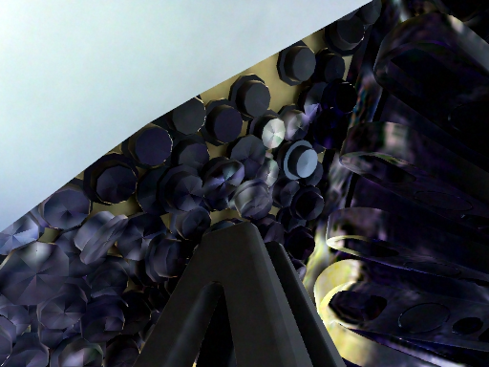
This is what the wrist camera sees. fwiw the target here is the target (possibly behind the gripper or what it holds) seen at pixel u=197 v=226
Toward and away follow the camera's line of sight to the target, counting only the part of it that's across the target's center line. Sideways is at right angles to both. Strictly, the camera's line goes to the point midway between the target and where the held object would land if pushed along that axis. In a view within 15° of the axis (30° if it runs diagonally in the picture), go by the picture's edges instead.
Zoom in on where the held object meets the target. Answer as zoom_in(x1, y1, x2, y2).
zoom_in(160, 180, 260, 280)
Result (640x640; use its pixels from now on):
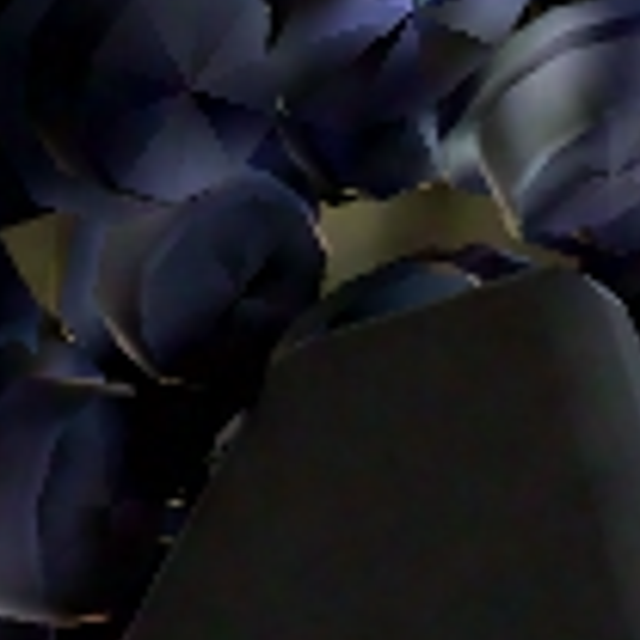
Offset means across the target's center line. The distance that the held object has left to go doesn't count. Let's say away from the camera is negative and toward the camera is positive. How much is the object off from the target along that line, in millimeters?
-4 mm
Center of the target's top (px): [238, 295]
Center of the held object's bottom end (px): [378, 400]
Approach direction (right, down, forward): [-0.59, -0.33, 0.73]
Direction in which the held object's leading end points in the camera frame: [-0.58, -0.37, 0.73]
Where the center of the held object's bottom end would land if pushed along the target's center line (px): [291, 328]
